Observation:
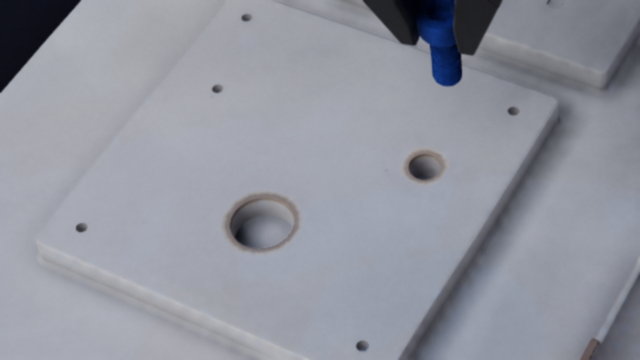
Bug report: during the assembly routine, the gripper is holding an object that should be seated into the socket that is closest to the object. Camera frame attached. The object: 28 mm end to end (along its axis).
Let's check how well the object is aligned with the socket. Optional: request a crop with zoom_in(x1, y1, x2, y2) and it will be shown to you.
zoom_in(330, 0, 580, 250)
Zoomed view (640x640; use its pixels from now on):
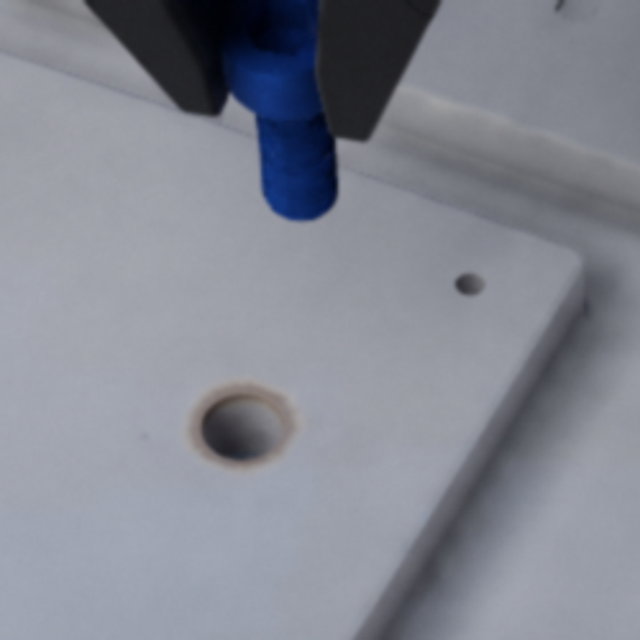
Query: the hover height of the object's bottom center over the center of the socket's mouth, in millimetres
36.8
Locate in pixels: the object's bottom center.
(300, 191)
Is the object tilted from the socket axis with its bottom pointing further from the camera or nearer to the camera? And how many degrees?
6° further
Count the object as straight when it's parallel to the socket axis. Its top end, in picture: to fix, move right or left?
right
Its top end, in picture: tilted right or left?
left
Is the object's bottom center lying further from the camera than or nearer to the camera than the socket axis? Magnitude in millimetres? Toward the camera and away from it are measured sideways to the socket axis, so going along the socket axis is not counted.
0.9 mm further
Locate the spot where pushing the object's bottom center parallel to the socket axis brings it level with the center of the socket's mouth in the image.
(308, 416)
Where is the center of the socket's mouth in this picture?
(242, 425)
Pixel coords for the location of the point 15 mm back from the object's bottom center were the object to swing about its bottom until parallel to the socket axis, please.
(297, 91)
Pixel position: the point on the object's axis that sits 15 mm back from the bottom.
(290, 103)
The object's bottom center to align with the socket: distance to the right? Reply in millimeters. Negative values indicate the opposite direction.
-7.3
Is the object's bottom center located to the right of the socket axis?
yes
